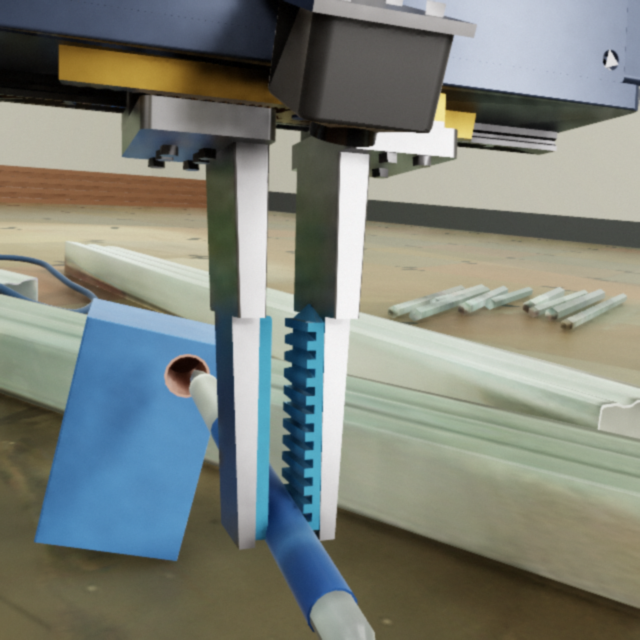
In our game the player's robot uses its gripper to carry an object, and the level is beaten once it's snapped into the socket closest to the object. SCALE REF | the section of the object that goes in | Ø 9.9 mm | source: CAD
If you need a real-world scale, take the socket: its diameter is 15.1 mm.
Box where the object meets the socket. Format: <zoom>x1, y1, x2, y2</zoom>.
<zoom>90, 290, 230, 430</zoom>
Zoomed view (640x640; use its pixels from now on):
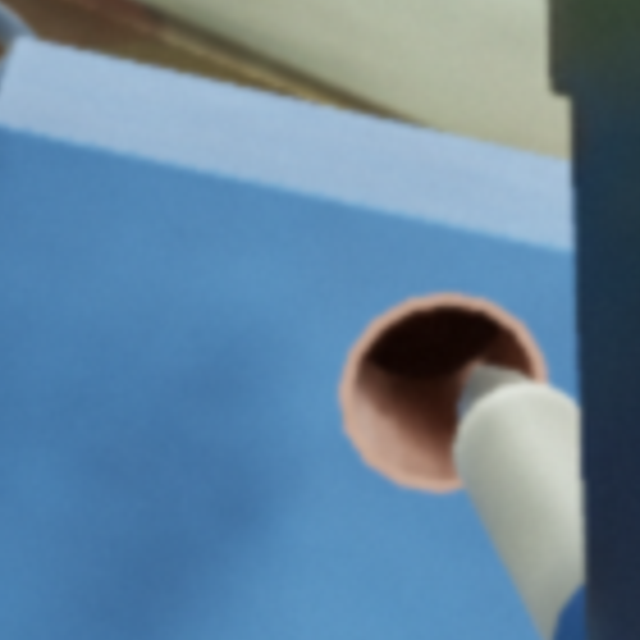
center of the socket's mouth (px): [445, 393]
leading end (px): [478, 372]
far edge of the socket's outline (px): [466, 478]
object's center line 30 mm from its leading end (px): [559, 511]
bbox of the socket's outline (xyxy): [351, 304, 537, 481]
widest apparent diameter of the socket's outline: 186 px
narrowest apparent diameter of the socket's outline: 172 px
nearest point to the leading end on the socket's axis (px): [460, 460]
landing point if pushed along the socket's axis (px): [462, 310]
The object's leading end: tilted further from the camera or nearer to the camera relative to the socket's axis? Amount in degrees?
nearer, 5 degrees
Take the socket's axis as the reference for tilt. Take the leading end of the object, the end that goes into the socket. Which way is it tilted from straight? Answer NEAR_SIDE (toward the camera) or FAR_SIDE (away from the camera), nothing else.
NEAR_SIDE
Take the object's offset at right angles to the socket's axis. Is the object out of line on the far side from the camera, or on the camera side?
On the camera side, 6.5 mm.
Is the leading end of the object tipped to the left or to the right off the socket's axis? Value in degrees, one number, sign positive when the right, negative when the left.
-5
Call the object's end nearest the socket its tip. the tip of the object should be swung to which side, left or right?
right
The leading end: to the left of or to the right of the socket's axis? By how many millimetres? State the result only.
right, 3.0 mm
